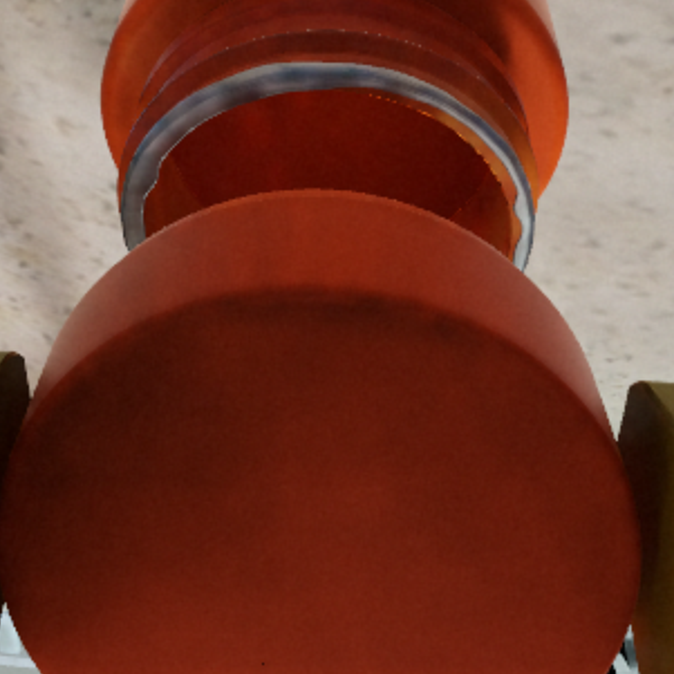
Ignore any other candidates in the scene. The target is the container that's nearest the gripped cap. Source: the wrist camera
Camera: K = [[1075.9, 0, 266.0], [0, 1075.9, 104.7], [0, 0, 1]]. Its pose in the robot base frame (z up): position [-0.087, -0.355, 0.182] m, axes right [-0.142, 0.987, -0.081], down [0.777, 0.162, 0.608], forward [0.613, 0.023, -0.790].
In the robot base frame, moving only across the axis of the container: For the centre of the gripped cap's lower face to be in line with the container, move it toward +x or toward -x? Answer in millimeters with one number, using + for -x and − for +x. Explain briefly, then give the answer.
Move to the right ≈ -0.1 mm, along [-0.14, 0.99, 0.00]
Move further from the camera ≈ -10.0 mm, along [0.99, 0.14, 0.00]
x: -0.1 × -0.14 + -10.0 × 0.99 = -9.9 mm
Answer: +9.9

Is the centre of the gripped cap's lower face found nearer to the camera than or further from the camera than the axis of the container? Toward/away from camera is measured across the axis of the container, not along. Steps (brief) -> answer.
Leading end at (315, 432), container at (324, 238)
Gap along the axis ≈ 15.6 mm
Pushed straight on, it lands at (322, 307)
Its miss has a component of 68.5 px further from the camera
Scale that way ≈ 6.83 px/mm
Offset = 68.5 / 6.83 = 10.0 mm
Answer: Further

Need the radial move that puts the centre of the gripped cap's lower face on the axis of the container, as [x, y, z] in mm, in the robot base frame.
[-9.9, -1.5, 0.0]

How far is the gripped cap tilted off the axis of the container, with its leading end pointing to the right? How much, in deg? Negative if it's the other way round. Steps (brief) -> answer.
Leading end at (315, 432)
10 mm back along its center line: (314, 505)
If it were straight, that would be at (310, 531)
The difference has a component of 2.2 px to the right
At about 11.73 px/mm, that's 2.2 / 11.73 = 0.2 mm
Its rear end leans asin(0.2 / 10) = 1° that way, so its leading end points to the left
Answer: -1

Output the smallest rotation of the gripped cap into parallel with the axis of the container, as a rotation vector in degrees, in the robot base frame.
[-1, 18, 0]

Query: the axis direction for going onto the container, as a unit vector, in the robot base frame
[0.00, 0.00, -1.00]

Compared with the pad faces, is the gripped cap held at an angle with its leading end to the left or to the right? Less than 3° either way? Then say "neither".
neither

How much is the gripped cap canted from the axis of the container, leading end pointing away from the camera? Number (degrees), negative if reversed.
+18

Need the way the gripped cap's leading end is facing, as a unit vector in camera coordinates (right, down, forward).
[0.06, -0.33, 0.94]

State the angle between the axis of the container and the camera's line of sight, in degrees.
45
